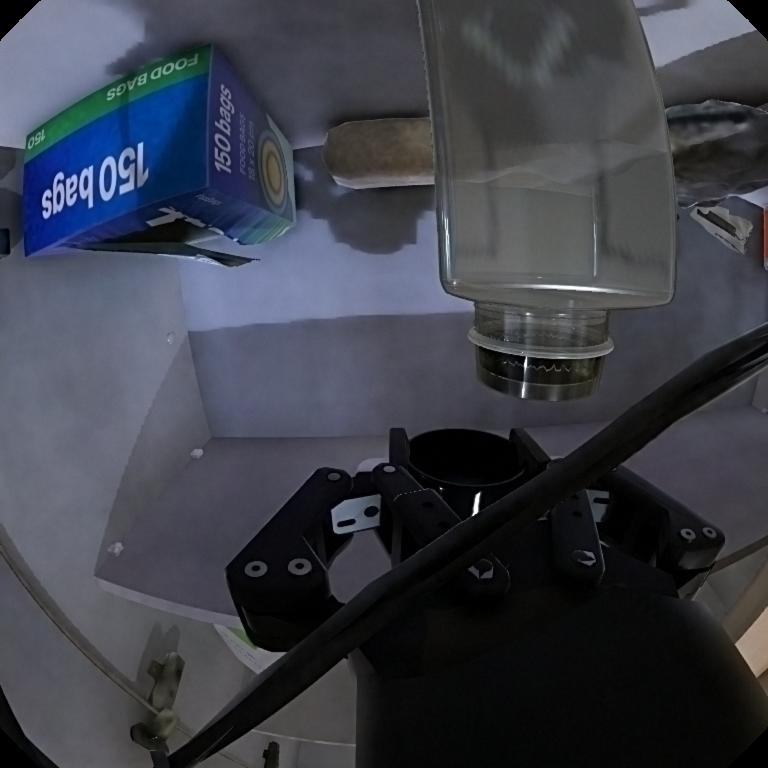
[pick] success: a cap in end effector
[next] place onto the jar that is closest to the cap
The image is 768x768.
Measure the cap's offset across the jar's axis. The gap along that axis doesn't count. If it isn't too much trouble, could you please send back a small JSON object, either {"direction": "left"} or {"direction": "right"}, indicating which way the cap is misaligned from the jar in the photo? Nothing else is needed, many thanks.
{"direction": "left"}
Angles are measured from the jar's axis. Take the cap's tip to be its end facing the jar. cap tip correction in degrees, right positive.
-3
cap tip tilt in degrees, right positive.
3
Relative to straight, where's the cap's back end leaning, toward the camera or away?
It's leaning toward the camera.
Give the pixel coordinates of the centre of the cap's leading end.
x=466, y=452
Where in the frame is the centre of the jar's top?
x=538, y=377
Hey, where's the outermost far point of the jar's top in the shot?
x=534, y=360
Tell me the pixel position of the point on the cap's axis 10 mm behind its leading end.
x=463, y=473
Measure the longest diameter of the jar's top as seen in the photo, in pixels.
122
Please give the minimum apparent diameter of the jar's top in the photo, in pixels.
41
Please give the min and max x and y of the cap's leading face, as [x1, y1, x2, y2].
[402, 427, 529, 487]
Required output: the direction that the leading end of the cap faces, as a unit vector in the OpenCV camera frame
[0.02, -0.96, -0.28]
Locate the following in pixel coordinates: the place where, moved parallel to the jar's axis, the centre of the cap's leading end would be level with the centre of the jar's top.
x=469, y=375
